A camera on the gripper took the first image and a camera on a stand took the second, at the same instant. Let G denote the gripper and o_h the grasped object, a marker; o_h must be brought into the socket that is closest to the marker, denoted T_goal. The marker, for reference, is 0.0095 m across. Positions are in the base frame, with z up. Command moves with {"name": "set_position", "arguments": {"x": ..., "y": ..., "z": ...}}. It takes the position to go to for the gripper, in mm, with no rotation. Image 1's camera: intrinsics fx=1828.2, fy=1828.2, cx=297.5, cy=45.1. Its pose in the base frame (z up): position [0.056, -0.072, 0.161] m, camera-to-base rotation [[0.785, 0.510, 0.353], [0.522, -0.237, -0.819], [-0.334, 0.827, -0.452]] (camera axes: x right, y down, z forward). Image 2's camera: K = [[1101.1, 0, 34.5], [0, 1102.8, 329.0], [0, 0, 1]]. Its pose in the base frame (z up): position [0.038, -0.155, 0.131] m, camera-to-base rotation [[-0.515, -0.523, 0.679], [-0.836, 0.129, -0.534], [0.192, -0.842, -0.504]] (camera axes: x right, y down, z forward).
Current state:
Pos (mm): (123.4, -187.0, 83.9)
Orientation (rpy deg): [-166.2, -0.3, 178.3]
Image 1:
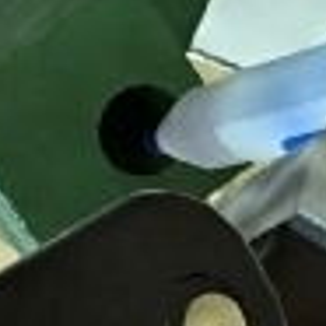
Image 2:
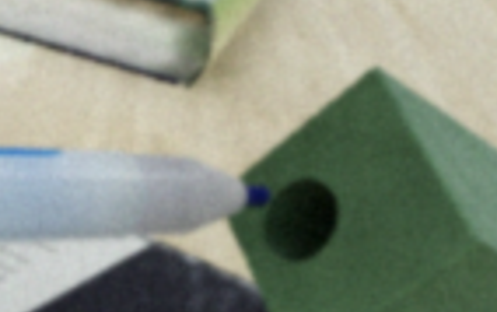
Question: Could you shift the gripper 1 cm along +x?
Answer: {"name": "set_position", "arguments": {"x": 133.4, "y": -187.0, "z": 83.9}}
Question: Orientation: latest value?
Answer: [-166.2, -0.3, 178.3]
